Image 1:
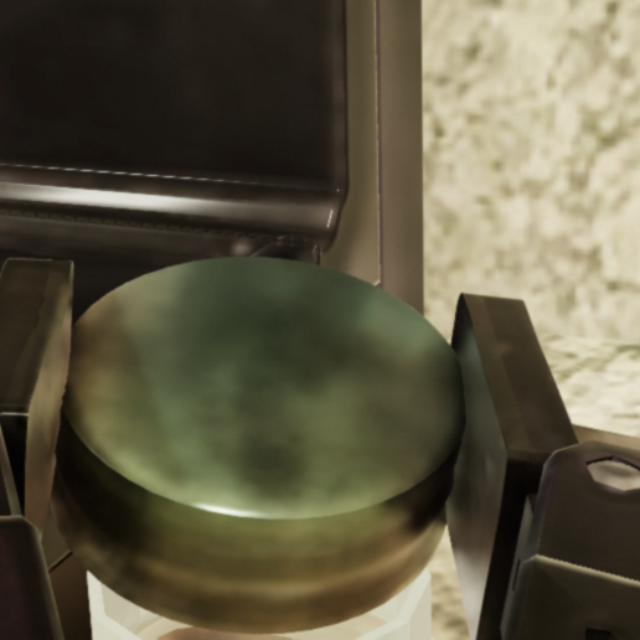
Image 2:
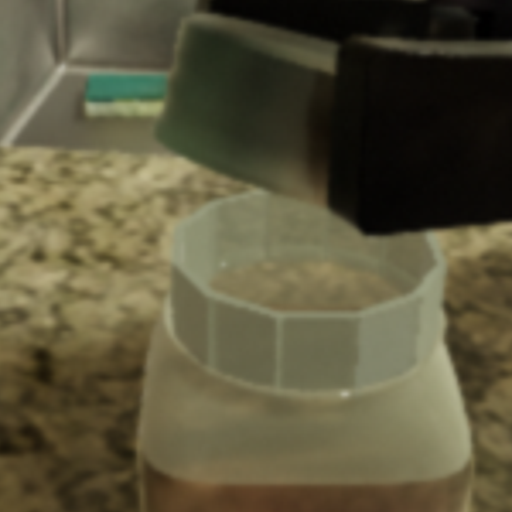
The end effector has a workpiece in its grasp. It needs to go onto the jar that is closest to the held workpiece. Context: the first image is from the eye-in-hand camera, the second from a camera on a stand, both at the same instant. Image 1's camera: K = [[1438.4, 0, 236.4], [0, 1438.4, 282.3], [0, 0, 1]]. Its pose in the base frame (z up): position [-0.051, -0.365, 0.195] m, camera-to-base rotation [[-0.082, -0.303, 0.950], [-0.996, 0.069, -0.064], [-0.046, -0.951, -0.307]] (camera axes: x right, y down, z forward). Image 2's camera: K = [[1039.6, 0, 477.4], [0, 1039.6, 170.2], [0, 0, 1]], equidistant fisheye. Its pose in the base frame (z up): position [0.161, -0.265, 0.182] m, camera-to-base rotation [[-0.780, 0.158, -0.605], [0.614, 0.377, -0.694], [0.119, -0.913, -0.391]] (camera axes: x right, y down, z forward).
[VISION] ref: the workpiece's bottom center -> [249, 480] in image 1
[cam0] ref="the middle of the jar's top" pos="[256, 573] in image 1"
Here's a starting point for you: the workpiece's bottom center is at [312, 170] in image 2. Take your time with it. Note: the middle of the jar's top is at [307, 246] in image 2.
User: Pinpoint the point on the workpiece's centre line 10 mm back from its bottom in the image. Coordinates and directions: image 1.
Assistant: [257, 411]

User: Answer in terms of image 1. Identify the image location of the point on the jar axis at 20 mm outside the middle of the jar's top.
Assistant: [248, 411]

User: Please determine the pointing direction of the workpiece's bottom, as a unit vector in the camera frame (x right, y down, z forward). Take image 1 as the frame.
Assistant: [-0.07, 0.82, 0.56]

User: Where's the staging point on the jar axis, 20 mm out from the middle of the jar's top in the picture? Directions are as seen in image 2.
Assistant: [315, 112]

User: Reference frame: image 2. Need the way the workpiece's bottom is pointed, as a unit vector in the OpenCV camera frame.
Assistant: [-0.28, 0.95, 0.13]

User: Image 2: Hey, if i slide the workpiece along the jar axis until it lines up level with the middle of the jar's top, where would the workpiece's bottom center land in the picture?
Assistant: [308, 246]

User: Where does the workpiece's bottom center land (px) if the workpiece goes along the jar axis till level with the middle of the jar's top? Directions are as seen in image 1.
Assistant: [254, 573]

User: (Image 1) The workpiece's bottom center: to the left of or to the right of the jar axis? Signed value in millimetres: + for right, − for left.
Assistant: -0.2

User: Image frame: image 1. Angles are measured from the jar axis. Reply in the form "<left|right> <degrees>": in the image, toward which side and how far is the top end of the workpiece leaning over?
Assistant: right 7

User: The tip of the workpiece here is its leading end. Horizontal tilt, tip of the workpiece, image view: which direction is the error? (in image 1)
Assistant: Left

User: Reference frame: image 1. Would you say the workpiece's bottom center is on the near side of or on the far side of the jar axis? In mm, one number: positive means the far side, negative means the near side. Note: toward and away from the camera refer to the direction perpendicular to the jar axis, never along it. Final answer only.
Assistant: 0.0

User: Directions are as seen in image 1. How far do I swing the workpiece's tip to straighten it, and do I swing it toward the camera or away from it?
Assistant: 17°, toward the camera

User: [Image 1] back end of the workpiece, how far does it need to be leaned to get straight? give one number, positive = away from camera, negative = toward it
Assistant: +17°
